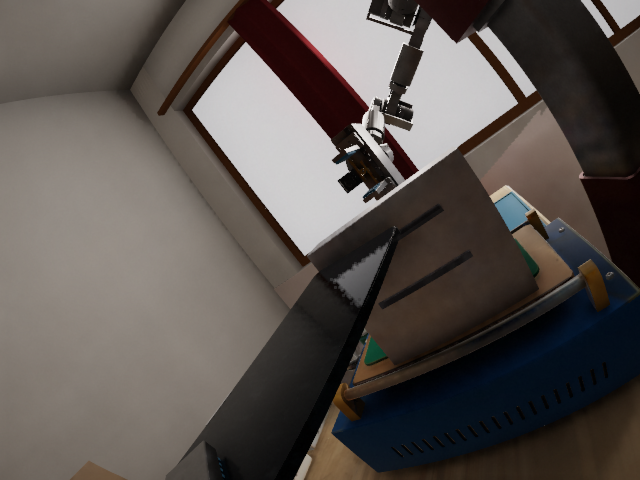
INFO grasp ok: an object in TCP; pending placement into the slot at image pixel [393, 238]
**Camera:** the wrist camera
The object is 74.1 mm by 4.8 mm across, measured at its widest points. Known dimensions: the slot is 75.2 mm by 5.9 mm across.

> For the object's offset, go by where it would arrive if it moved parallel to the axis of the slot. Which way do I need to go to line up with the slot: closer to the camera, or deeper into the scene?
Closer to the camera.
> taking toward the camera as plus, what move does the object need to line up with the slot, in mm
+16.1 mm
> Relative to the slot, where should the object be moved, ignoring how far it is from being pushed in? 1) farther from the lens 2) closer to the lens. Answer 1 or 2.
2
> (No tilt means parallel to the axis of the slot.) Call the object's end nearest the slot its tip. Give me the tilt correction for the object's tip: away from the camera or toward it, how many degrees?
Away from the camera, 12°
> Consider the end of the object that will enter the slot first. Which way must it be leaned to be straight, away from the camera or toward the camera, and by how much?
Away from the camera, 12°
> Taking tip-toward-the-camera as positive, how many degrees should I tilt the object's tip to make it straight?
-12 degrees
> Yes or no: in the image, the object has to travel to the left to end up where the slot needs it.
No
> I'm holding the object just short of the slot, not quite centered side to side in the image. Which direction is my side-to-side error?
Leftward.
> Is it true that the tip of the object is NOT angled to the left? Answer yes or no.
yes
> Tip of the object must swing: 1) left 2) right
1
